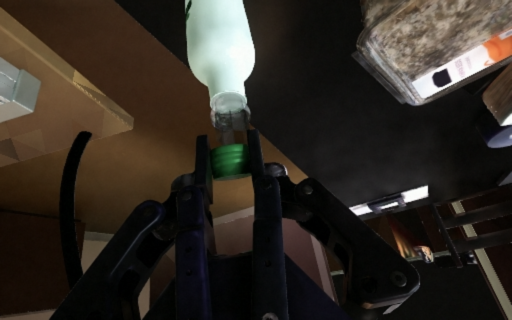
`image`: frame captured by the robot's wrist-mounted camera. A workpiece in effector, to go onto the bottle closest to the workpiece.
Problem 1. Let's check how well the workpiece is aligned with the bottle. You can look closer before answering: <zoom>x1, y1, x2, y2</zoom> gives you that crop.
<zoom>170, 100, 270, 200</zoom>
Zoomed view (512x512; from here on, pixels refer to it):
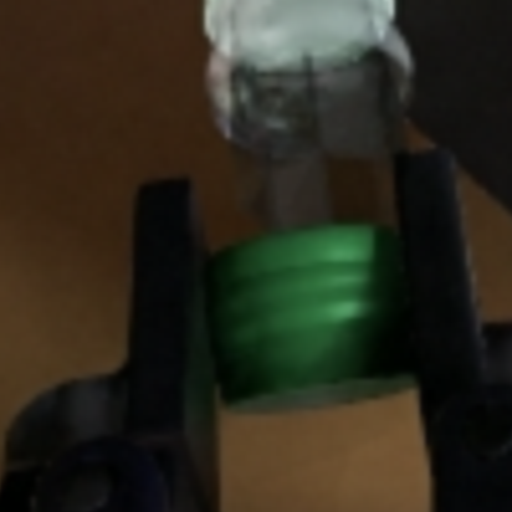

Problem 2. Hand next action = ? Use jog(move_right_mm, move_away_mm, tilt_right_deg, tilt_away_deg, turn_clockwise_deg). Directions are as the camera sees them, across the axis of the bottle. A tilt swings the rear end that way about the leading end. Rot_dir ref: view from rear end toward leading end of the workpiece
jog(3.0, -0.1, 0, -17, 0)
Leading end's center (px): (308, 250)
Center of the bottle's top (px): (326, 196)
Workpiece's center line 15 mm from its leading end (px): (325, 375)
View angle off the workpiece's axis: 78 degrees
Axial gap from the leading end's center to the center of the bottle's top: 6.9 mm
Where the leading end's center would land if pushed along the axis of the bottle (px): (301, 199)
